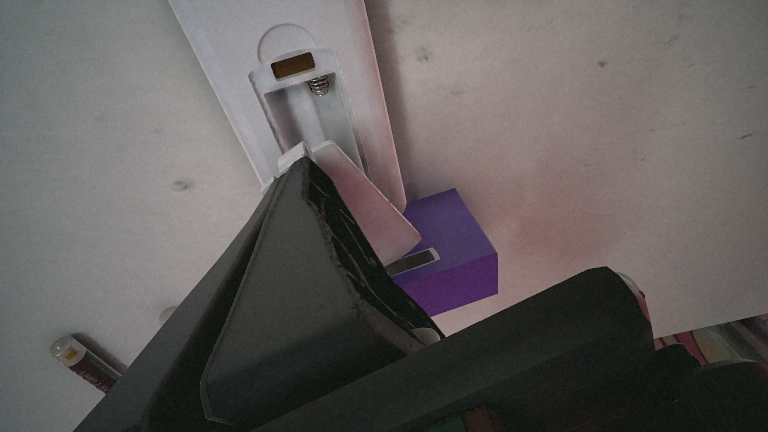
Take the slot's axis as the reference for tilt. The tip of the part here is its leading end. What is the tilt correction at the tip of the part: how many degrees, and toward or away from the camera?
8° toward the camera
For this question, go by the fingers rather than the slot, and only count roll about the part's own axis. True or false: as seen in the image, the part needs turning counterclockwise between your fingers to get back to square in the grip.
False
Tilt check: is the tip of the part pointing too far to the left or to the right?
right
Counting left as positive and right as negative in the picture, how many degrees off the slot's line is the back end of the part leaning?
20°
